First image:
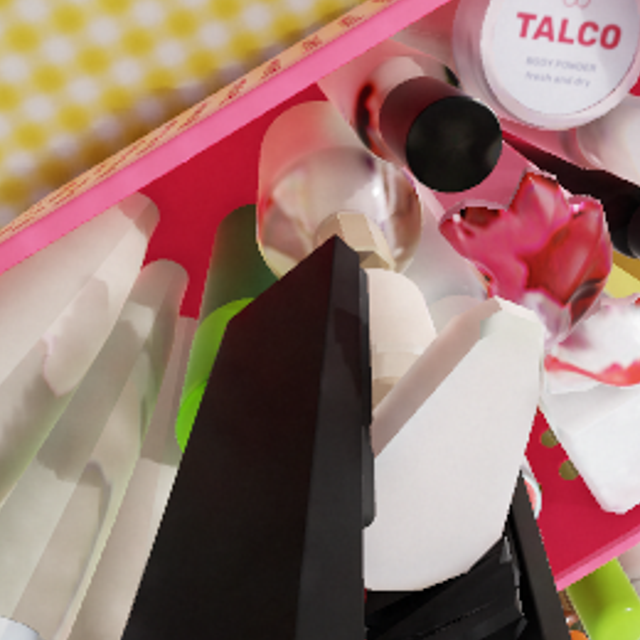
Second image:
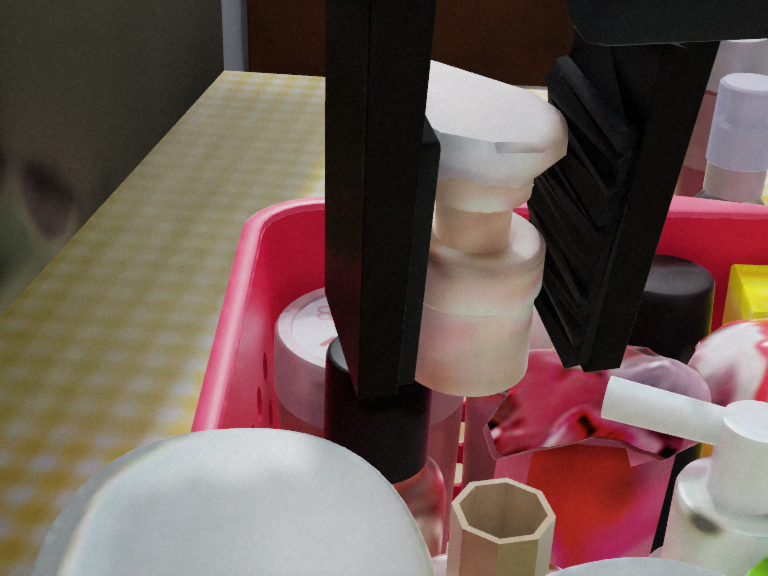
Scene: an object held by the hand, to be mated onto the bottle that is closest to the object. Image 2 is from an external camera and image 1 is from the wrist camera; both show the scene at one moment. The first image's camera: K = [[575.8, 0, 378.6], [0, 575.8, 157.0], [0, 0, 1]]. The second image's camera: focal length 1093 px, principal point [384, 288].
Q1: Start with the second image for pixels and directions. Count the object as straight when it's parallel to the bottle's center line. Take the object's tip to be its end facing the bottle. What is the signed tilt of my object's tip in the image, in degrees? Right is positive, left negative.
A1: -3°

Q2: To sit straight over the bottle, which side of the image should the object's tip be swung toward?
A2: Right

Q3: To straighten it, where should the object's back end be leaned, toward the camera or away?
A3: It should be leaned away from the camera.

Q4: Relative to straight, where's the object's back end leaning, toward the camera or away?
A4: It's leaning toward the camera.

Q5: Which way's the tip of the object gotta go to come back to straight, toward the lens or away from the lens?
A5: Toward

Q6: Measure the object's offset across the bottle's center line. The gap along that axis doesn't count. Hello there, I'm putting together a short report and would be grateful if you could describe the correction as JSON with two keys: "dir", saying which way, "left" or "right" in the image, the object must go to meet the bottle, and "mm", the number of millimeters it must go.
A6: {"dir": "right", "mm": 10.0}

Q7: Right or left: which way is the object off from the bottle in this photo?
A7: It's off to the left.

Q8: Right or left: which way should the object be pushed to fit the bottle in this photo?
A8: It should be pushed to the right.

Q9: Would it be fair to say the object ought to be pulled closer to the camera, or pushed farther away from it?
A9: pulled

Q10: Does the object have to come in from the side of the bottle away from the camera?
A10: Yes
